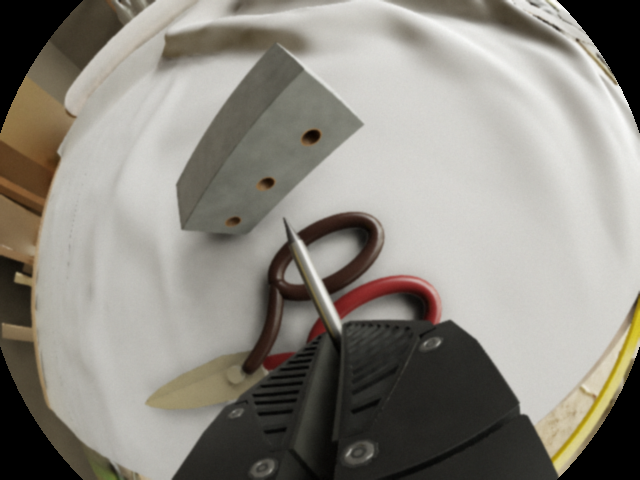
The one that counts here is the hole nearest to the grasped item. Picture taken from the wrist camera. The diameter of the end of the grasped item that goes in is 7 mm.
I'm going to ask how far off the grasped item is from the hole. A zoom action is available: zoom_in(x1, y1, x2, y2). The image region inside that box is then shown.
zoom_in(200, 150, 350, 300)
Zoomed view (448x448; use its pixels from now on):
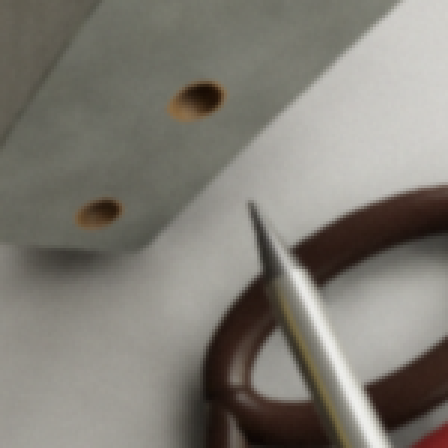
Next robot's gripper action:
Tilt the grasped item's tail end 4° closer to the camera, pivoting on its leading end. Shift the grasped item 0.0019 m left. Then guide it straight in.
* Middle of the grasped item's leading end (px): (250, 199)
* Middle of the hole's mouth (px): (197, 101)
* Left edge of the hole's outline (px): (172, 112)
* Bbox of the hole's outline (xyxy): [171, 83, 222, 119]
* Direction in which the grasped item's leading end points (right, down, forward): [-0.42, -0.87, 0.26]
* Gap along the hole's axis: 0.0214 m
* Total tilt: 5°
